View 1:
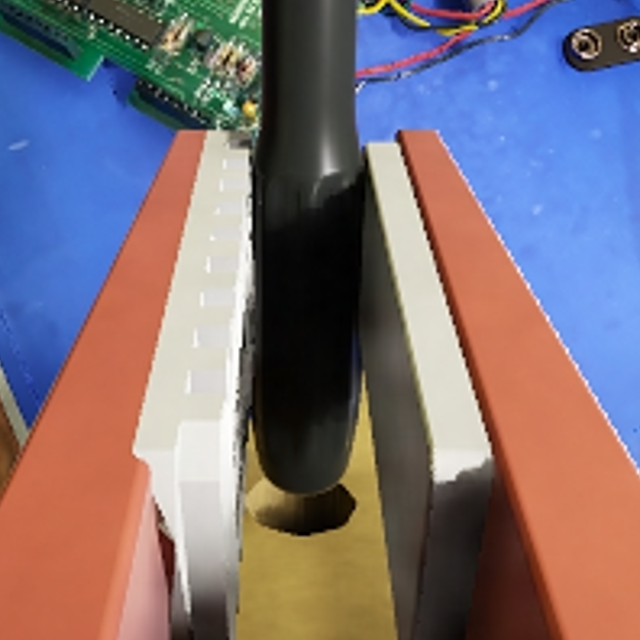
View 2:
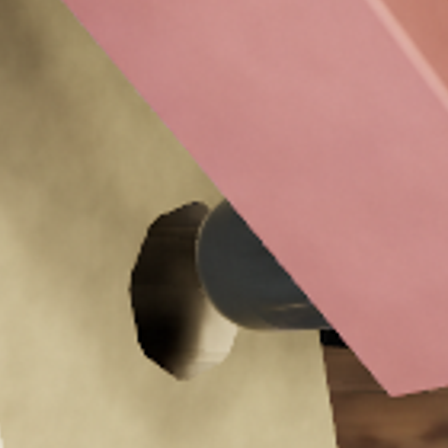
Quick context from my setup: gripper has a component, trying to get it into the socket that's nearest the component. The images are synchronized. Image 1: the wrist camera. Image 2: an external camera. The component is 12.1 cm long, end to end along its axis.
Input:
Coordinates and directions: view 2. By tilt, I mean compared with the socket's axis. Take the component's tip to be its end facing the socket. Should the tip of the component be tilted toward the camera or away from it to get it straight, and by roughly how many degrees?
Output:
Toward the camera, 8°
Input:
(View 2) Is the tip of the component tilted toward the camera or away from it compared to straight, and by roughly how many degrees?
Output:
Away from the camera, 8°
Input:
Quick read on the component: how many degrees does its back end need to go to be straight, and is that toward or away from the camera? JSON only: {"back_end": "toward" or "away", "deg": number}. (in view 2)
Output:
{"back_end": "away", "deg": 8}
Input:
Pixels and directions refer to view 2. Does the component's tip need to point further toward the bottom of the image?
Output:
No
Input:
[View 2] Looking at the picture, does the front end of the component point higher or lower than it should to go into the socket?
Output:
lower
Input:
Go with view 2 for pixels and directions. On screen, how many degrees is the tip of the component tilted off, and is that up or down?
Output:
11°, down
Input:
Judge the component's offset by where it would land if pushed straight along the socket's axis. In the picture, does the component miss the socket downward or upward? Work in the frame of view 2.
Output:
It misses upward in the picture.
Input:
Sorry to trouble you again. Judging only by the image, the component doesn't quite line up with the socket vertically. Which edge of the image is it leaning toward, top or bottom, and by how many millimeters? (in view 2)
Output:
Top, 2 mm
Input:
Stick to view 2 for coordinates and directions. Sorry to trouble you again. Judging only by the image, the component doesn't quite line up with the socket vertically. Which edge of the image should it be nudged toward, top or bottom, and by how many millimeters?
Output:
Bottom, 2 mm
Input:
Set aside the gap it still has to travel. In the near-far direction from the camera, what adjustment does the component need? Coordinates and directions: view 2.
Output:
Move it farther from the camera.
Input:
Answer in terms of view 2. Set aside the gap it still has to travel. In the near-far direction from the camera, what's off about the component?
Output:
It's too near the camera.
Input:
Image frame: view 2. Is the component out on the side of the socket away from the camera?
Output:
No
